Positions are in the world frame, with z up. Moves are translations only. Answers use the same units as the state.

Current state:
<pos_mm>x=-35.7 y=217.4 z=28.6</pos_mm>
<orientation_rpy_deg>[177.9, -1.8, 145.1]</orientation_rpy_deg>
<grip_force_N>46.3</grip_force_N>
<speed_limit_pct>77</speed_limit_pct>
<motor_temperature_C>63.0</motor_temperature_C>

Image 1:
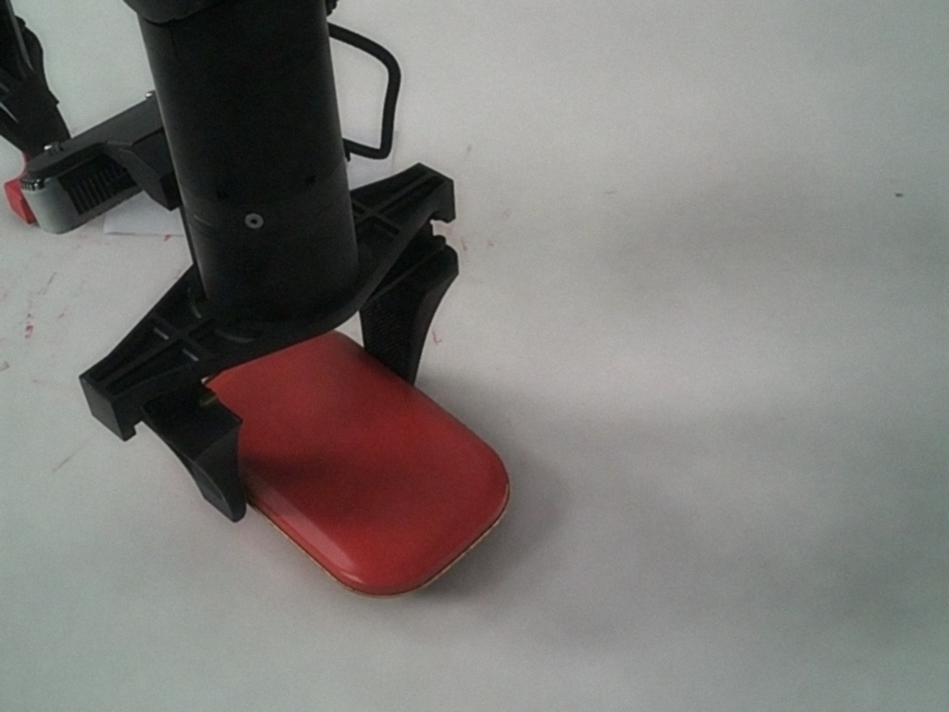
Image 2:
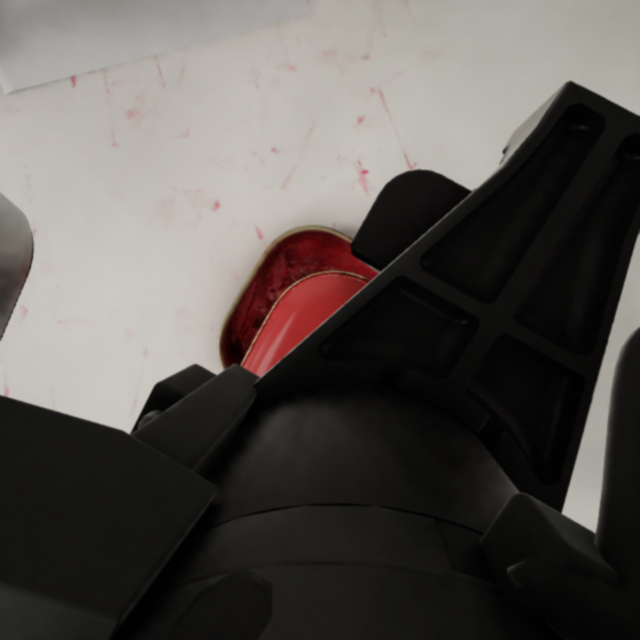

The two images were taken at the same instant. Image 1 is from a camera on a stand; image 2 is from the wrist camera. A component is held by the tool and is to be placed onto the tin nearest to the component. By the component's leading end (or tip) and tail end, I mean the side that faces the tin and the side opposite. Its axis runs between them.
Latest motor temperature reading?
63.0 C
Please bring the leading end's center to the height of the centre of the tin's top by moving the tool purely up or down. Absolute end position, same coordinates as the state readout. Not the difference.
x=-35.7 y=217.4 z=21.5
